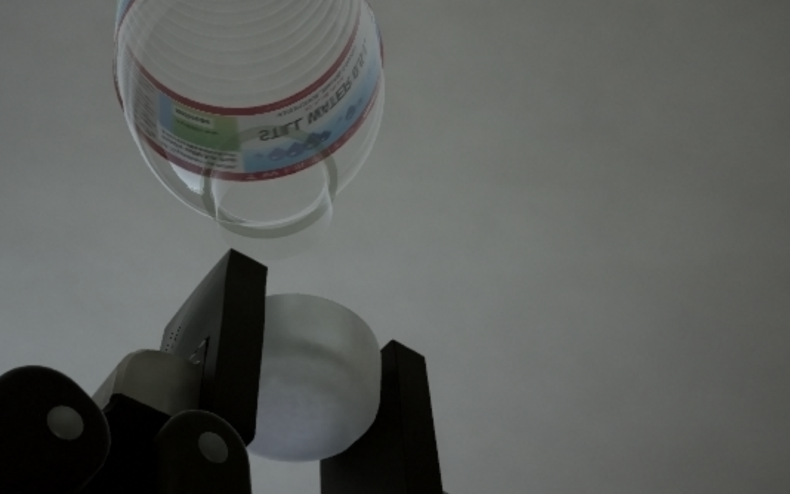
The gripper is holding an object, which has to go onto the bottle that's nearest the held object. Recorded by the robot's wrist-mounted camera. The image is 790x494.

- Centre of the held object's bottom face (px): [295, 356]
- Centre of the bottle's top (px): [275, 216]
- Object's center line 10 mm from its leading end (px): [291, 401]
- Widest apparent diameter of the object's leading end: 171 px
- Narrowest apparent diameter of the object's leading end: 123 px
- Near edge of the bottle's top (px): [267, 169]
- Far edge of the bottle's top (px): [282, 259]
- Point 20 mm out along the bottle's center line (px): [286, 285]
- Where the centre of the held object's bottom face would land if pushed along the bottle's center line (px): [274, 224]

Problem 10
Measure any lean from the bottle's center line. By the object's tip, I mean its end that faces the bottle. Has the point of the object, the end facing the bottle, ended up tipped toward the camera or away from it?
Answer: Away from it

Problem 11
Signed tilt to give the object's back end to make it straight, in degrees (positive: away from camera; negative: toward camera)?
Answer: +3°

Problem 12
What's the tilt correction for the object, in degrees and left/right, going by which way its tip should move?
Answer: 10° left

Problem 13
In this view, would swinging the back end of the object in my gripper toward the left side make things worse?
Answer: Yes

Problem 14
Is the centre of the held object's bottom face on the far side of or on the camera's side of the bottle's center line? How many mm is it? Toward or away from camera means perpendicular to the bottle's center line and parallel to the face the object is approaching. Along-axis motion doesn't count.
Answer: 2 mm to the far side

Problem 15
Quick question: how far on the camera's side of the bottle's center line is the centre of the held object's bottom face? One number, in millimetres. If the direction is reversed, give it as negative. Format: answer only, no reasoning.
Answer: -2
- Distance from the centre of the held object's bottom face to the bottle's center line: 2 mm
